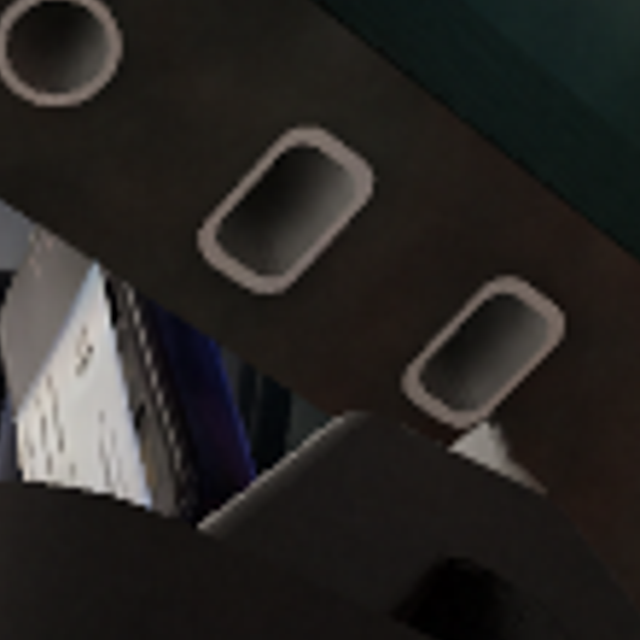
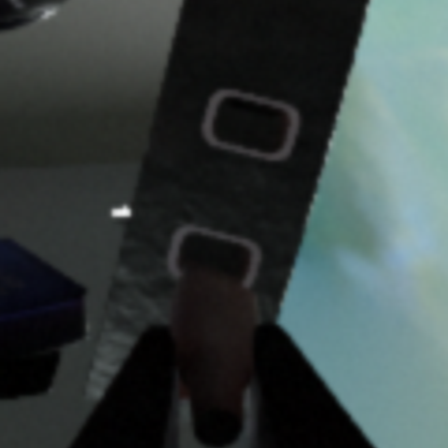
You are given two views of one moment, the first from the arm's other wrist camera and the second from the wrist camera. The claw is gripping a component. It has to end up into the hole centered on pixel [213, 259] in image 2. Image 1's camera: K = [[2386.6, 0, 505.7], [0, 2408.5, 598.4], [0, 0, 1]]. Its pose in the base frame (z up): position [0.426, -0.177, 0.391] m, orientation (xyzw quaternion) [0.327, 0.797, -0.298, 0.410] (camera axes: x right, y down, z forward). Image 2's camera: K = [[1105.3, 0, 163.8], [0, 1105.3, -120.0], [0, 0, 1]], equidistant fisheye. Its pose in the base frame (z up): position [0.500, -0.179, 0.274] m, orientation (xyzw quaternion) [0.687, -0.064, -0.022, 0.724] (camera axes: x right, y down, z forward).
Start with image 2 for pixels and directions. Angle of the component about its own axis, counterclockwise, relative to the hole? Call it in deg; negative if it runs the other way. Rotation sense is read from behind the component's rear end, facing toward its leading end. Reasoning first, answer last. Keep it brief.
Across its leading end, its midline runs from [184, 264] to [240, 285]
Matched to the hole, that would run from [183, 268] to [242, 281]
So it's rolled about 9° clockwise
So: -9
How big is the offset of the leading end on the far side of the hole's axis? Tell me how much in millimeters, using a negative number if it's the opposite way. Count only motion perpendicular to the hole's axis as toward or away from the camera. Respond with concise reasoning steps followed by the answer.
Image 2: leading end at [212, 275], hole at [213, 259]
Image 1: leading end at [455, 452], hole at [286, 211]
Let g be the gap along the axis, d the offset away from image 2's camera, and s the offset to the right in image 2
s ≈ 0.3 mm
In image 2 it looks 1.8 mm out along the axis: 0.39 g + 0.92 d = 1.8
In image 1 it looks 17.4 mm out along the axis: 0.52 g - 0.72 d + 0.45 s = 17.4
Solving: g = 22.6 mm, d = -7.6 mm
So: -7.6
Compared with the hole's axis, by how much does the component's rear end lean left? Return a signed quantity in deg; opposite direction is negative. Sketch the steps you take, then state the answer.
Leading end at [212, 275]
30 mm back along its center line: [217, 416]
If it were straight, that would be at [185, 408]
The difference has a component of 32.3 px right
At about 11.5 px/mm, that's 32.3 / 11.5 = 2.8 mm
Its rear end leans asin(2.8 / 30) = 5° that way, so its leading end points left
So: -5
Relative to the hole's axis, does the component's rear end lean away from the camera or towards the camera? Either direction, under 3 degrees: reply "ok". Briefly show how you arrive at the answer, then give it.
If it were straight, the component would be seen about 24° from end-on
It's seen about 25° from end-on
Its rear end leans 25 - 24 = 1° away from the camera, so its leading end points towards the camera
So: ok
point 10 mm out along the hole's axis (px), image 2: [207, 289]
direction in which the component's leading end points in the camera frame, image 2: [0.03, -0.08, 1.00]
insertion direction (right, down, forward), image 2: [0.12, -0.06, 0.99]
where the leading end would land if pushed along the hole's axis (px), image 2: [226, 207]
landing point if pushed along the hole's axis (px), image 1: [370, 267]
